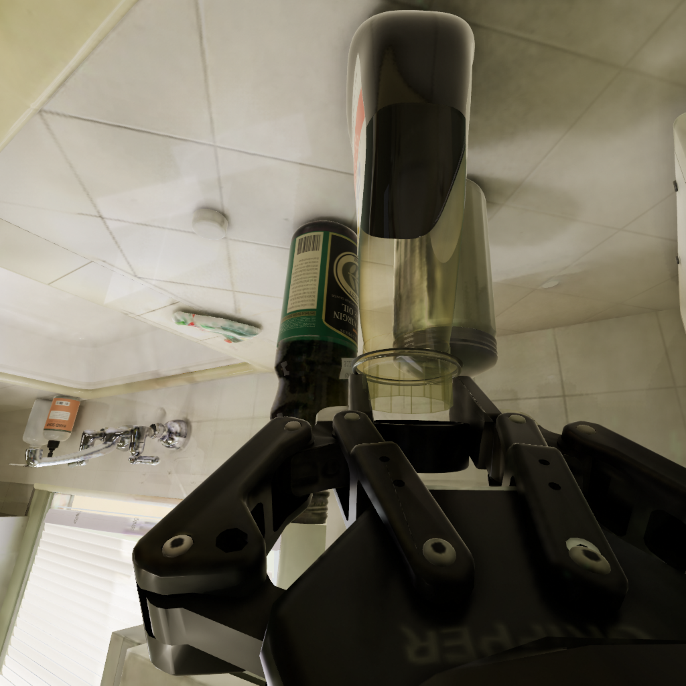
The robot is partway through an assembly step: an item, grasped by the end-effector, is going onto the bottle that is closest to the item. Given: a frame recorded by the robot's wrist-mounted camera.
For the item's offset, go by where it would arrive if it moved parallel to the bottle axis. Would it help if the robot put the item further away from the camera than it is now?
No
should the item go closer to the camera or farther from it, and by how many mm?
closer to the camera, 5 mm
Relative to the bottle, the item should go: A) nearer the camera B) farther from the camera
A
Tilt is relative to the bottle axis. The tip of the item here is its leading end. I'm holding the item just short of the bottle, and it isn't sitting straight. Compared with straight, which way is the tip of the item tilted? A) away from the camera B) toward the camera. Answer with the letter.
B
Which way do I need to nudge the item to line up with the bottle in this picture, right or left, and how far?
Left, 3 mm
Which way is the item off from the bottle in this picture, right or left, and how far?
Right, 3 mm
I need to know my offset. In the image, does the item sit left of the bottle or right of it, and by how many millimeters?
Right of it, 3 mm
